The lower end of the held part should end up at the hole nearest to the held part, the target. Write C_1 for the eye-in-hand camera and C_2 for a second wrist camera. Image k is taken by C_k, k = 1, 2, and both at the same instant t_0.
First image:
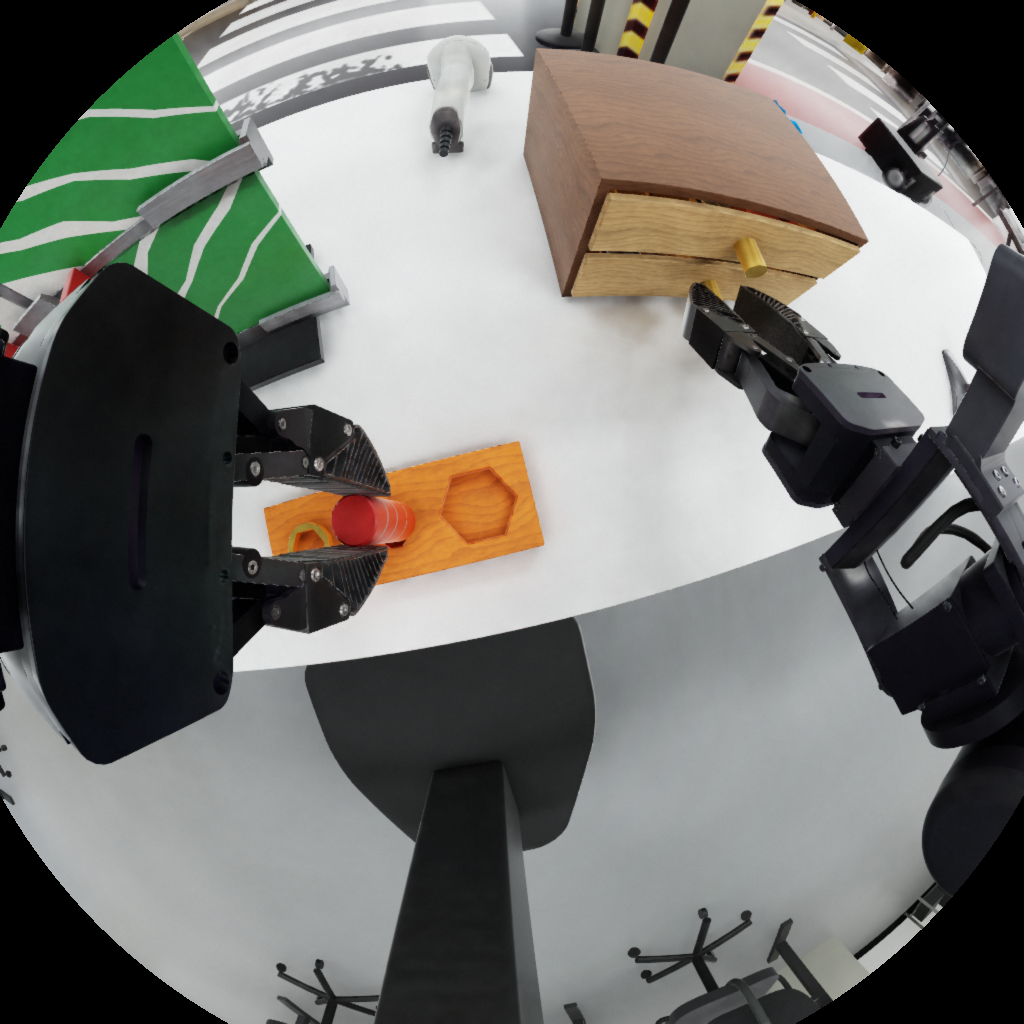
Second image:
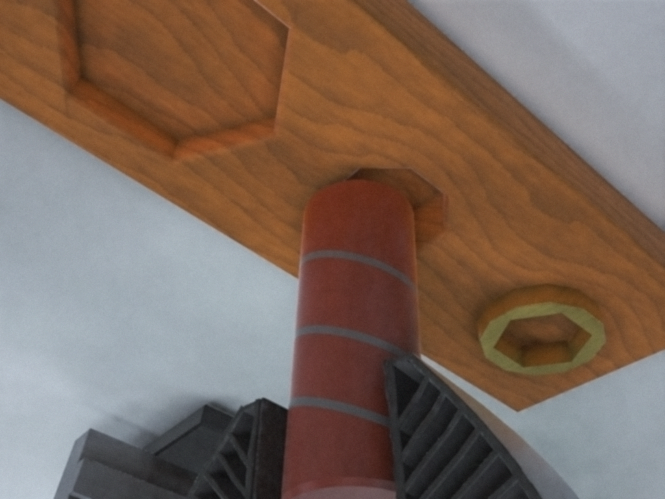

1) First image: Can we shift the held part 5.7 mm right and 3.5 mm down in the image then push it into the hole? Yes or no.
No. That move goes the wrong way. Tilt the held part's tail end 5° right, pivoting on its leading end. Shift the held part 5.7 mm left and 3.5 mm down in the image. Then push it straight in.
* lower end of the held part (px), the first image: (397, 521)
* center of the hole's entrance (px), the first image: (389, 527)
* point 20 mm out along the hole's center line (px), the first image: (380, 527)
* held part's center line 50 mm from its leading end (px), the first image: (364, 520)
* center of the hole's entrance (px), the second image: (386, 214)
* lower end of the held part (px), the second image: (358, 215)
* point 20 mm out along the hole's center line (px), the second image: (383, 282)
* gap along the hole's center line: 3.2 mm
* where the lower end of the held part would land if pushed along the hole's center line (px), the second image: (359, 205)
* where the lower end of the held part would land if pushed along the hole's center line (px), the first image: (398, 521)
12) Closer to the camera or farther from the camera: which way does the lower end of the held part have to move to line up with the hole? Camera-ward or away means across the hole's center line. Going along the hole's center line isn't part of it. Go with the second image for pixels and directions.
farther
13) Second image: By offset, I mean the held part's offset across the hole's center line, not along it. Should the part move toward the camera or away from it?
away
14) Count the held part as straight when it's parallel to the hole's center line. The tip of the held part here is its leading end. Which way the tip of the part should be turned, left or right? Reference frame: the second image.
It should be turned to the right.
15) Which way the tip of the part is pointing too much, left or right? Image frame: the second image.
It points too much to the left.
